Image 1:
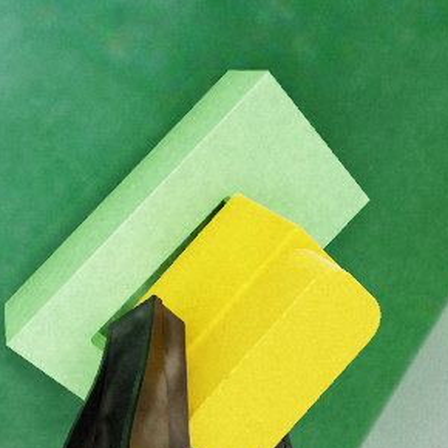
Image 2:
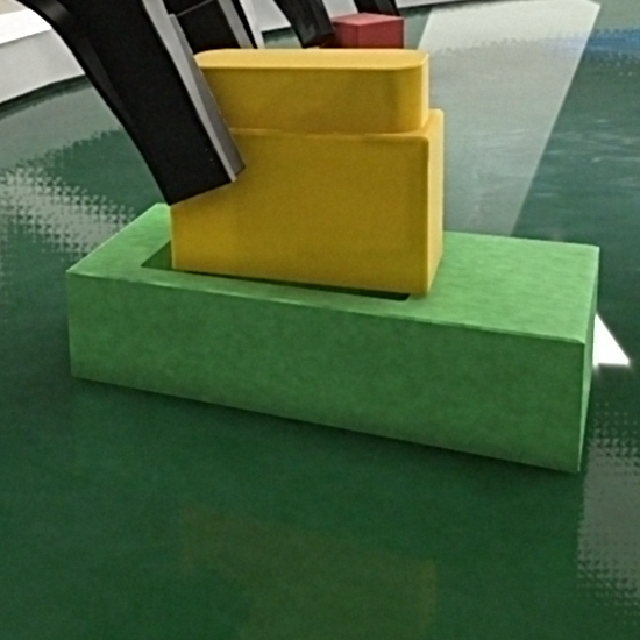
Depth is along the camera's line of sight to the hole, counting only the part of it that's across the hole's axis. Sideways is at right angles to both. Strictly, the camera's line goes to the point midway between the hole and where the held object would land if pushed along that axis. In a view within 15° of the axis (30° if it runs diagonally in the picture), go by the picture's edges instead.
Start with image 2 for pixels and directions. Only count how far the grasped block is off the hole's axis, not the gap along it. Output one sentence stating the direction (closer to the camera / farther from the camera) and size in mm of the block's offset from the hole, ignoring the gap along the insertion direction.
The block is 2 mm closer to the camera.
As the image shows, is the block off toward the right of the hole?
Yes
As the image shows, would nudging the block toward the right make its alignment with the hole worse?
Yes
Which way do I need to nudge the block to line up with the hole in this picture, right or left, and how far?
Left, 6 mm
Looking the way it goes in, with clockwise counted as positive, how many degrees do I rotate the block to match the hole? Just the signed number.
+2
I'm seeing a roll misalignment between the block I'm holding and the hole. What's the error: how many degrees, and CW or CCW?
2° CCW
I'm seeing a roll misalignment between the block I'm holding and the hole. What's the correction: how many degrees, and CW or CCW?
2° CW
